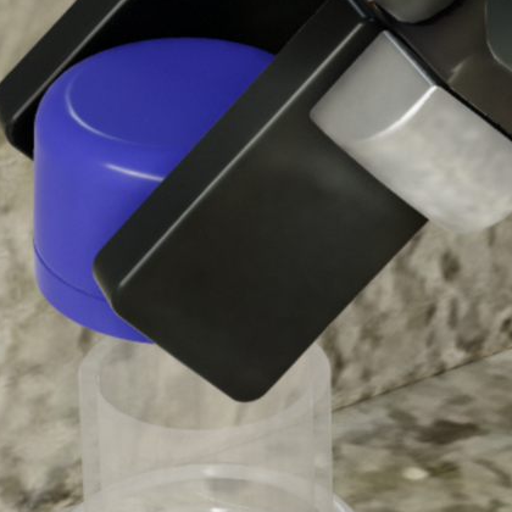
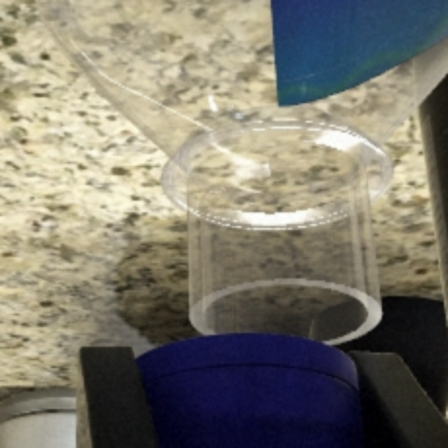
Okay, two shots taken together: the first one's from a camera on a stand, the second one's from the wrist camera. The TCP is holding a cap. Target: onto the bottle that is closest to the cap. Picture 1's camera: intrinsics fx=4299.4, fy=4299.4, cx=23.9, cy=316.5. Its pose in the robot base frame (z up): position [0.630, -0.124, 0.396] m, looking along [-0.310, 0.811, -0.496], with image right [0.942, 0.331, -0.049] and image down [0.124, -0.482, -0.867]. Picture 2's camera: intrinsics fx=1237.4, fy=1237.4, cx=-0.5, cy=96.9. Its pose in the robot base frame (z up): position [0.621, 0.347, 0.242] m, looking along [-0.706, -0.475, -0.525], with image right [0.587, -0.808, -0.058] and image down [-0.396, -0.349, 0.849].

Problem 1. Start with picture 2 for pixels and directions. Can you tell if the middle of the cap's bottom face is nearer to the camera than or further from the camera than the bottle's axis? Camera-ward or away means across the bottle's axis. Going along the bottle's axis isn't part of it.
Nearer

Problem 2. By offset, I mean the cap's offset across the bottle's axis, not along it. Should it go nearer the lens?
No

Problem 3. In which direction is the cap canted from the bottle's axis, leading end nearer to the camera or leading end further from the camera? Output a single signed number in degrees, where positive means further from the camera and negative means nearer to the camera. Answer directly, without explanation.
0
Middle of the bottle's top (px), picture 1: (204, 373)
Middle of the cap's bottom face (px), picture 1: (183, 268)
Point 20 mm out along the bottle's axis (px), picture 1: (198, 196)
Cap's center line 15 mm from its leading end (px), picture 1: (181, 137)
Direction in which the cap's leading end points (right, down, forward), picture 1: [0.03, 0.85, 0.52]
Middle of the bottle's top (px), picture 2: (284, 317)
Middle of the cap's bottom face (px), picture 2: (237, 374)
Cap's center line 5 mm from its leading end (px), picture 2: (240, 411)
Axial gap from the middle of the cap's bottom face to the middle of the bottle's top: 8.5 mm
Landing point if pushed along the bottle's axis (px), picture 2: (235, 313)
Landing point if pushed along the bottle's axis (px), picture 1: (186, 341)

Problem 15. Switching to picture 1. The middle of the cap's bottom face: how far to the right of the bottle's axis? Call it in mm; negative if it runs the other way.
-1.7

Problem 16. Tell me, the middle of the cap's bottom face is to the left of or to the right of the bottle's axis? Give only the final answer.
Left
